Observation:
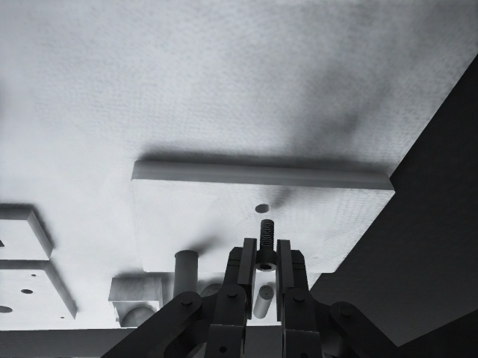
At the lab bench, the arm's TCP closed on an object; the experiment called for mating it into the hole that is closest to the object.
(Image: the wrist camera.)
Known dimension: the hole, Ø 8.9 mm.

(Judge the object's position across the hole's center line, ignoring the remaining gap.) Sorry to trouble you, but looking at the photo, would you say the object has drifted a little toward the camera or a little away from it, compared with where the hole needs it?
away
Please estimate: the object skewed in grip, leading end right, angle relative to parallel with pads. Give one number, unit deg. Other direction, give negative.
0
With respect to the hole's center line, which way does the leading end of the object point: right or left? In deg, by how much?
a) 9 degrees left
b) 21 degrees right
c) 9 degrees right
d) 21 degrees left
c
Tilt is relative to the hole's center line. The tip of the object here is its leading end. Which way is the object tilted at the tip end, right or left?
Right
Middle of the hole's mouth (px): (262, 208)
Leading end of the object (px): (267, 222)
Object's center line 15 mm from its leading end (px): (266, 245)
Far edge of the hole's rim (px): (263, 213)
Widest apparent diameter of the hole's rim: 15 px
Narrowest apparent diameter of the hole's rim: 9 px
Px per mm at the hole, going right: 1.7
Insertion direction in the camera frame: [-0.06, -0.75, 0.66]
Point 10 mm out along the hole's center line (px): (264, 222)
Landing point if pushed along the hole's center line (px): (265, 210)
